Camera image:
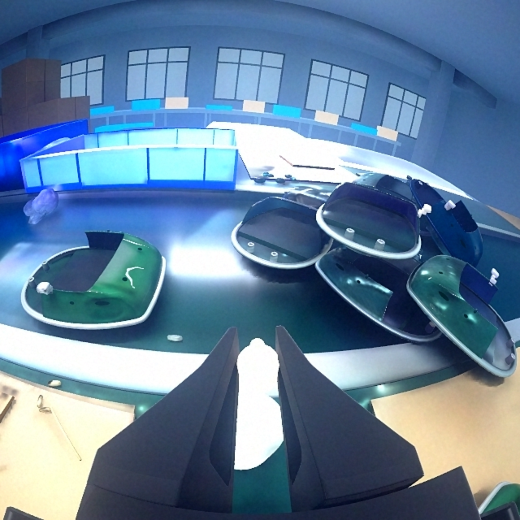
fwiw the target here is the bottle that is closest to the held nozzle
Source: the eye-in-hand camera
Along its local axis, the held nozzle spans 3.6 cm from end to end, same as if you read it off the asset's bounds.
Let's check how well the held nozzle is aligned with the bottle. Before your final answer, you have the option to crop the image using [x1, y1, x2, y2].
[160, 270, 340, 450]
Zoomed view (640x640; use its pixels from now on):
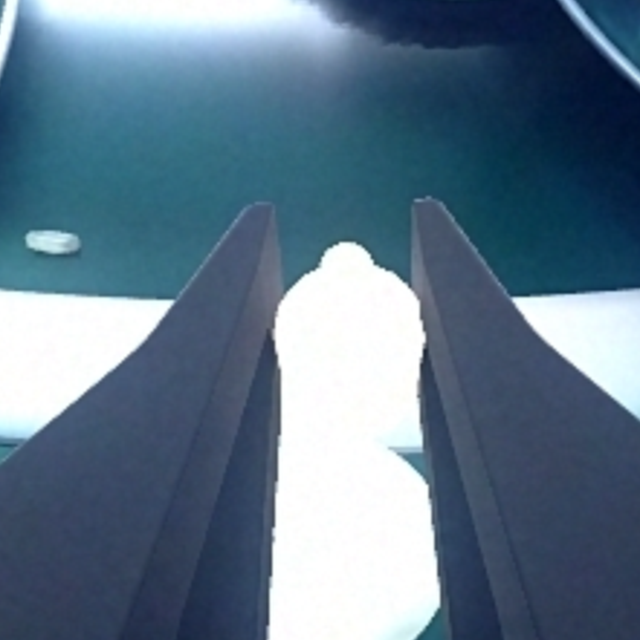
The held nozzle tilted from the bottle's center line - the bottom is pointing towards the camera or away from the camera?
away
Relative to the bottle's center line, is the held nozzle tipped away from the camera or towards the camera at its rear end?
towards
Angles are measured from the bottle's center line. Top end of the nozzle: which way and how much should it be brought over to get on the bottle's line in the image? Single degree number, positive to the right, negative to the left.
6°
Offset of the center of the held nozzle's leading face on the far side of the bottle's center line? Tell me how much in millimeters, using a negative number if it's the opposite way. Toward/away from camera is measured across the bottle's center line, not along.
8.5
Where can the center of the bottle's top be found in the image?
(325, 489)
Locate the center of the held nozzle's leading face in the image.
(351, 376)
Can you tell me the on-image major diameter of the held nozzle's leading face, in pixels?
137
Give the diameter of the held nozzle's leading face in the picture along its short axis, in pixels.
125
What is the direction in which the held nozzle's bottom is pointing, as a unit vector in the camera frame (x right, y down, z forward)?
[0.03, 0.69, 0.72]
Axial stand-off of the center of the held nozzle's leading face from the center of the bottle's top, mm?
18.3 mm
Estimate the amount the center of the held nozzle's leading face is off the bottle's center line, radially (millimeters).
8.5
